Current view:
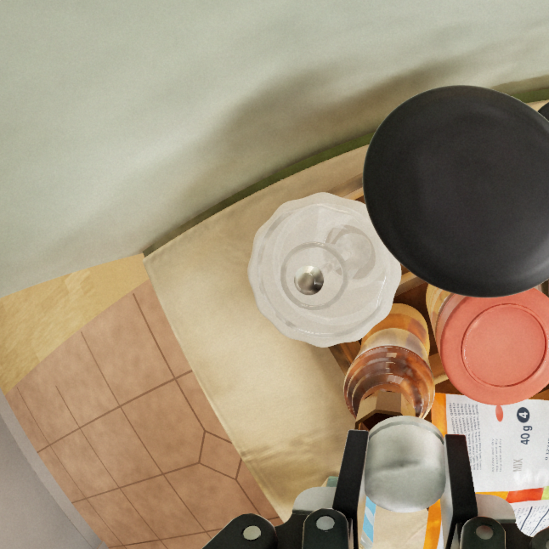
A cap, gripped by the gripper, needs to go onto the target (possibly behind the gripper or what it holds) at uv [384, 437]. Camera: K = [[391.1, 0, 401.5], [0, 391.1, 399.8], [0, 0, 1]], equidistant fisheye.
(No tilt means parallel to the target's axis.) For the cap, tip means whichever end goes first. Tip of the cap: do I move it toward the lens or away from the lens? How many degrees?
Away from the lens, 7°

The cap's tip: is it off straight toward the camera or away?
Toward, by 7°.

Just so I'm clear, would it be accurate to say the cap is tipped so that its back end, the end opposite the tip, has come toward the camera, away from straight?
No

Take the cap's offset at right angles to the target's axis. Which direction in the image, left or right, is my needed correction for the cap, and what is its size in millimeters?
Left, 7.9 mm

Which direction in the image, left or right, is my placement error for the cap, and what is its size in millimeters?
Right, 7.9 mm
